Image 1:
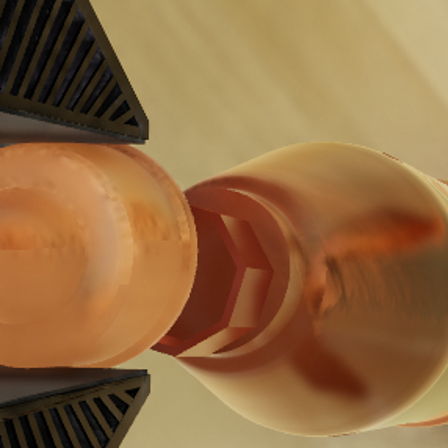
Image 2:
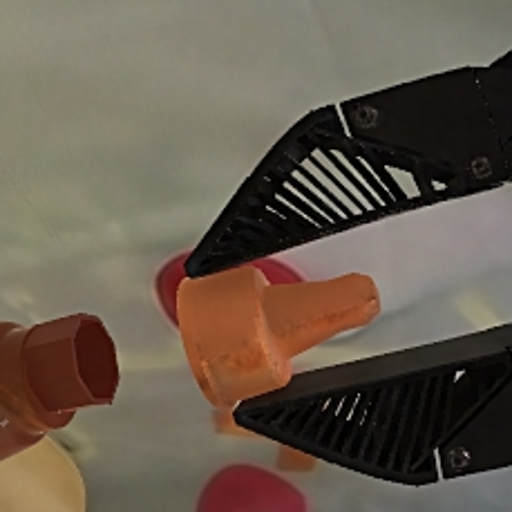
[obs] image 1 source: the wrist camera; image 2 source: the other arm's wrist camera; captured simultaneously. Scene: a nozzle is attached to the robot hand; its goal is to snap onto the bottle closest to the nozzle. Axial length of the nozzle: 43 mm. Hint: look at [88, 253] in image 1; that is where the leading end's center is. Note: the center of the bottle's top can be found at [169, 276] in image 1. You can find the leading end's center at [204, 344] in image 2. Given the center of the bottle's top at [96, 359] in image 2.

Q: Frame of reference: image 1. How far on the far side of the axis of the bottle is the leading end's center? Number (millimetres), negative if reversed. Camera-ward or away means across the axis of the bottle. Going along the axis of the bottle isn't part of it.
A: 0.4
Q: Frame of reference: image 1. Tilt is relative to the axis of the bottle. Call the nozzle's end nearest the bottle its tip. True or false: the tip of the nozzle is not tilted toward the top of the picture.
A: False
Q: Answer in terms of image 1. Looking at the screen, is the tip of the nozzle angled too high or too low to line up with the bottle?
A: Too high
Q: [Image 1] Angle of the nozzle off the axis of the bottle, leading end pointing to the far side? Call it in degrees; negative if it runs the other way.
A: -1
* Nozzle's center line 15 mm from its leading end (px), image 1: [32, 253]
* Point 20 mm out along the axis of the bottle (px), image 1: [115, 270]
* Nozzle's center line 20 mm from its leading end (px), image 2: [284, 321]
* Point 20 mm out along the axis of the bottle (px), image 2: [168, 343]
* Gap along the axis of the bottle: 28.9 mm
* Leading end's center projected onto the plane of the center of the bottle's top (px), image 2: [98, 366]
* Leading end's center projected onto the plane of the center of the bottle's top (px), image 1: [169, 264]
